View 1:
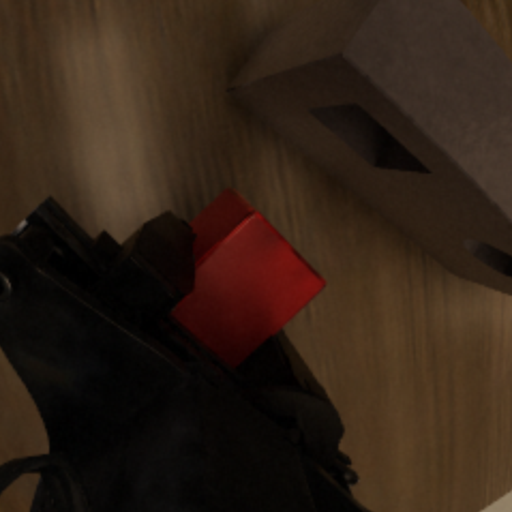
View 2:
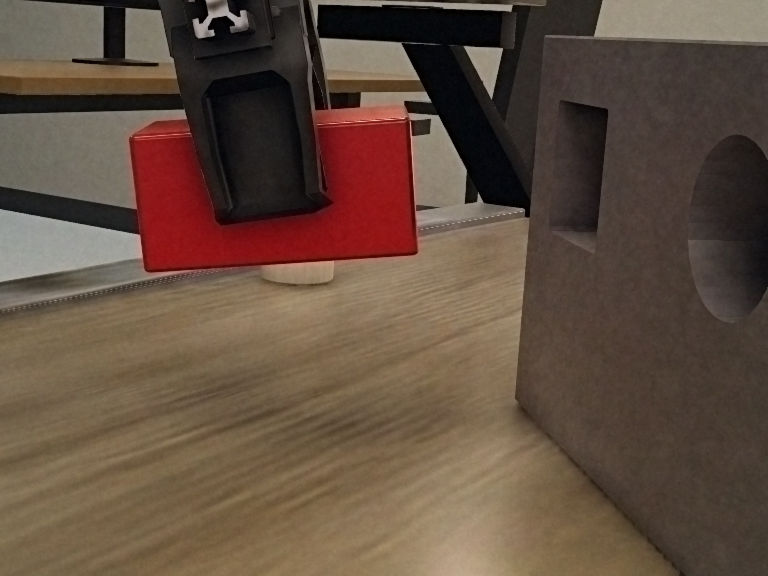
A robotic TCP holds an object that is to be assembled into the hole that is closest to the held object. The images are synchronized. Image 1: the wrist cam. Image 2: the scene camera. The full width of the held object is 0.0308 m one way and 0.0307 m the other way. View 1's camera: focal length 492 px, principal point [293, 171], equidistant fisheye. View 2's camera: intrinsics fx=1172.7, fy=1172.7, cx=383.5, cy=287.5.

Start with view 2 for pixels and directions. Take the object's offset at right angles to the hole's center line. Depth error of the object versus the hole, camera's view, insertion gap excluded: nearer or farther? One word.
farther
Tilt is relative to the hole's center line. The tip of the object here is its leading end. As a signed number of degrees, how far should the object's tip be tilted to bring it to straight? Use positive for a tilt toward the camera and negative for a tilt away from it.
-11°
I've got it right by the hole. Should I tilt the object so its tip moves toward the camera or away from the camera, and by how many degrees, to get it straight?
Tip away from the camera, 11°
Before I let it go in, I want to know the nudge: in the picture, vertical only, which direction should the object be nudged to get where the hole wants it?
Up
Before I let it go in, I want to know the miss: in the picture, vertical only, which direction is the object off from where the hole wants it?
Down
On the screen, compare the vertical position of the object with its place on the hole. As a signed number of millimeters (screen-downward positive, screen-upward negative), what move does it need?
-1.9 mm
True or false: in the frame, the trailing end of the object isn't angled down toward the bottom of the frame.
False
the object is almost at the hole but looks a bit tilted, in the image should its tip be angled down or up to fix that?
its tip should be angled down.
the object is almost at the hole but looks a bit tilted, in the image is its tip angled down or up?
its tip is angled up.
